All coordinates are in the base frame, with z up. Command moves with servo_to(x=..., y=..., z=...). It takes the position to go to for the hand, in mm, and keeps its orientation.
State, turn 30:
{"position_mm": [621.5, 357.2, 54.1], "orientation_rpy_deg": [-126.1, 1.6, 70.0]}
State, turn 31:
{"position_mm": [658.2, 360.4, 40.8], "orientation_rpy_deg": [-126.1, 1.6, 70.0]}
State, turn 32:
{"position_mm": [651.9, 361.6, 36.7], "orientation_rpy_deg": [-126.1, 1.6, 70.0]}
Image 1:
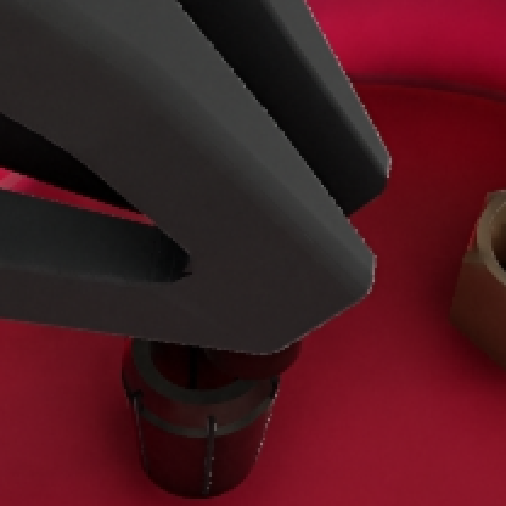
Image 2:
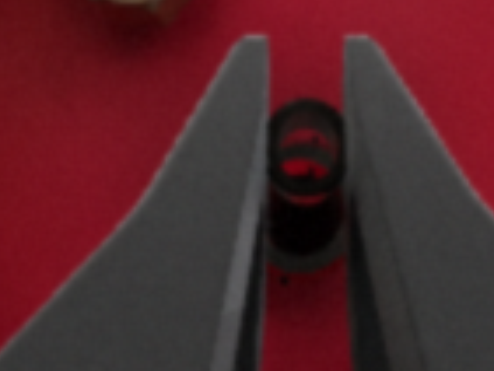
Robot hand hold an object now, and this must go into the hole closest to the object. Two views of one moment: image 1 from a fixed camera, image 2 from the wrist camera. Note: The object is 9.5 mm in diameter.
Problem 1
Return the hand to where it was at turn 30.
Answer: servo_to(x=621.5, y=357.2, z=54.1)
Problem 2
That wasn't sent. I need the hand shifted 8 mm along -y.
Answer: servo_to(x=651.9, y=353.6, z=36.7)
